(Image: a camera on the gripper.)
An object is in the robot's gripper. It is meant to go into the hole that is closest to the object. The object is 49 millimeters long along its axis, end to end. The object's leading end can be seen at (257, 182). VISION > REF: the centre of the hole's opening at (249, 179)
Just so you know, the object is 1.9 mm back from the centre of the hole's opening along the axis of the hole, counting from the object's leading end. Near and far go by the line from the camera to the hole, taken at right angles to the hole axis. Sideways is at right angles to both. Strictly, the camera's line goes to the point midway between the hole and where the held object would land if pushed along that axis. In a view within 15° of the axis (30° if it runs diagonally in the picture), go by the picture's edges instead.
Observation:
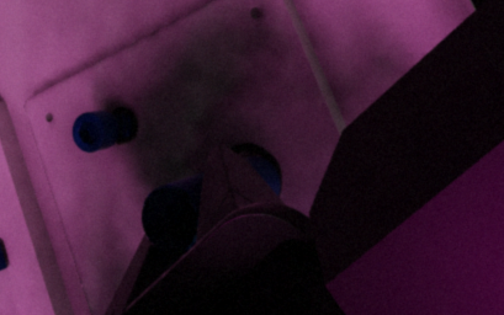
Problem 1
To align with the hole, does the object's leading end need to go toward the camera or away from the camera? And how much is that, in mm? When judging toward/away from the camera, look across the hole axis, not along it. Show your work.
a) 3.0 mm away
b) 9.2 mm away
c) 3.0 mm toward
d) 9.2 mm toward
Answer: Leading end at (257, 182), hole at (249, 179)
Gap along the axis ≈ 1.9 mm
Pushed straight in, it lands at (259, 181)
Its miss has a component of 8.8 px toward the camera
Scale that way ≈ 2.9 px/mm
Offset = 8.8 / 2.9 = 3.0 mm
=> a

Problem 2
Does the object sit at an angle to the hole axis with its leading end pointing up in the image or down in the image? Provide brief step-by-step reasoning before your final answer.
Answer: Leading end at (257, 182)
30 mm back along its center line: (209, 202)
If it were straight, that would be at (210, 205)
The difference has a component of 3.4 px up in the image
At about 3.92 px/mm, that's 3.4 / 3.92 = 0.9 mm
Its rear end leans asin(0.9 / 30) = 2° that way, so its leading end points down in the image
=> down

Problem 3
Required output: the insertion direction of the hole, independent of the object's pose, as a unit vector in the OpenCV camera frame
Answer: [0.41, 0.01, 0.91]

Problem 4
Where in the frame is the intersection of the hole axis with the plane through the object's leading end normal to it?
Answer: (246, 180)

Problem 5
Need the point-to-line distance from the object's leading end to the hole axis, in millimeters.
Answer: 3.5 mm
